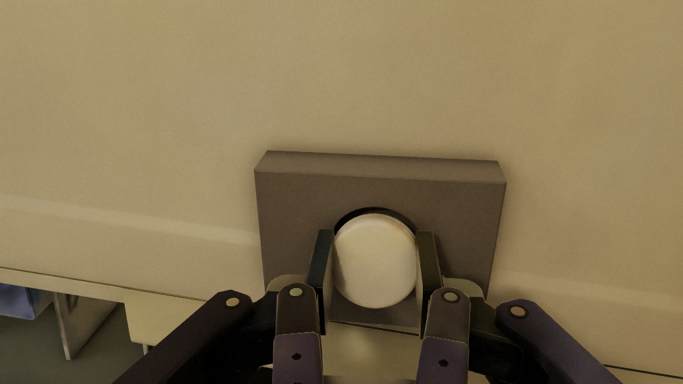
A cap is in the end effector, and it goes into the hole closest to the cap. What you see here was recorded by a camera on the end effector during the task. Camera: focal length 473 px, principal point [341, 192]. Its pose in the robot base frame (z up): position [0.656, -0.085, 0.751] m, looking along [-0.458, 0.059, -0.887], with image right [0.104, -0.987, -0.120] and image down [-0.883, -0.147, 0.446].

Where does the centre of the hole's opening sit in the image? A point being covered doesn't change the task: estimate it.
[376, 246]

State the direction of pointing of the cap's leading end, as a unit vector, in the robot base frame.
[-0.43, -0.02, -0.90]

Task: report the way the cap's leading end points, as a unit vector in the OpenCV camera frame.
[0.09, -0.02, 1.00]

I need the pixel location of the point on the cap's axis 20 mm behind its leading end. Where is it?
[374, 264]

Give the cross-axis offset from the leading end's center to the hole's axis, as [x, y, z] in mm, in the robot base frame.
[-0.4, 0.0, 0.0]

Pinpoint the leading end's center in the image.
[375, 256]

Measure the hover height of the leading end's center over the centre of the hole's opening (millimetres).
8.3 mm

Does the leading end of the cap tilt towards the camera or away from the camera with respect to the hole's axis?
Away

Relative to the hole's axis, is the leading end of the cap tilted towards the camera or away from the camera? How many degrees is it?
Away, 26°

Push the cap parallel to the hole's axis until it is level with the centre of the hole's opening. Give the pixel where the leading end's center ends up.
[376, 245]

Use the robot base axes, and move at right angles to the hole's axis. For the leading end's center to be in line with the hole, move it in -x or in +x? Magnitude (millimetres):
-x, 0.4 mm

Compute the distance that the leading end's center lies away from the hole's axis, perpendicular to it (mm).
0.4 mm
